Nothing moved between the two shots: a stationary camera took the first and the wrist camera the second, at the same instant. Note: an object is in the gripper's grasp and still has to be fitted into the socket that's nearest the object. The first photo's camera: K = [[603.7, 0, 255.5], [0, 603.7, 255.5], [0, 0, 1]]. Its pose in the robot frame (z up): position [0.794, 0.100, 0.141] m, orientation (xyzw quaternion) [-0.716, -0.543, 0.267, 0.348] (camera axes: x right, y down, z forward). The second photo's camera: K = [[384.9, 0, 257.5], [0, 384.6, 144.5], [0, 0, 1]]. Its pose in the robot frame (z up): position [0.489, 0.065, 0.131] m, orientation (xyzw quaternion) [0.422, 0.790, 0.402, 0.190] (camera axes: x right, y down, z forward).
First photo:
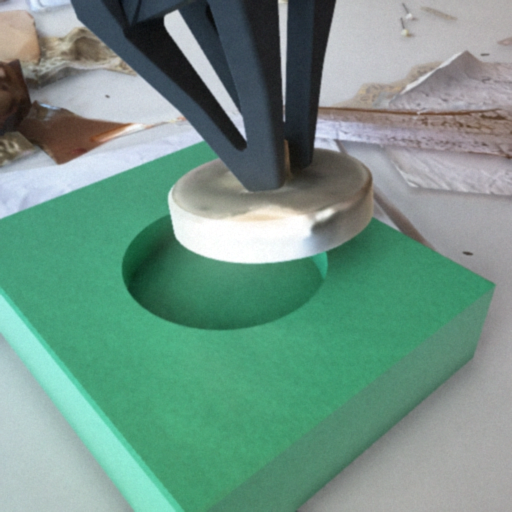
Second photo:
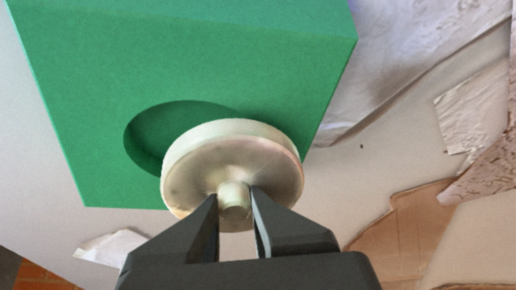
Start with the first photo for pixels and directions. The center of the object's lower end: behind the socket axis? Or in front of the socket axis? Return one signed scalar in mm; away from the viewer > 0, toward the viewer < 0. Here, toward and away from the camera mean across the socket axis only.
9.8
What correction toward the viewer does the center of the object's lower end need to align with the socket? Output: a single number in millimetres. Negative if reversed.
9.8
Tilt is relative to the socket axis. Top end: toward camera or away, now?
away
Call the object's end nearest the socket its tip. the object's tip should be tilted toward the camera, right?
no
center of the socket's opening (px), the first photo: (225, 257)
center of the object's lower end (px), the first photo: (272, 216)
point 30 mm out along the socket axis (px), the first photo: (221, 182)
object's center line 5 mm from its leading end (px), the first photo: (271, 203)
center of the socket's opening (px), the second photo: (195, 148)
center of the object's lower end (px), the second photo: (232, 170)
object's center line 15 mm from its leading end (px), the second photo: (233, 193)
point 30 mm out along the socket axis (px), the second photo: (191, 200)
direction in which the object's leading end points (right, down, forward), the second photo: [-0.10, -0.66, 0.74]
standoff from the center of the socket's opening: 10.1 mm
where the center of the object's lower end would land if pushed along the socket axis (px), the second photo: (232, 154)
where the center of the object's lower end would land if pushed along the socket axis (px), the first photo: (272, 240)
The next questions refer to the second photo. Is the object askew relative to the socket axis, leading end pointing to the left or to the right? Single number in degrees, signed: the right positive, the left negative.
-2
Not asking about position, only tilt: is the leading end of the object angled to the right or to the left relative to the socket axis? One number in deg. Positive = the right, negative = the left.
-2
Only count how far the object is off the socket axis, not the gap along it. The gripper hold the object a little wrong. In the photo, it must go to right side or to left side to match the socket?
Left side
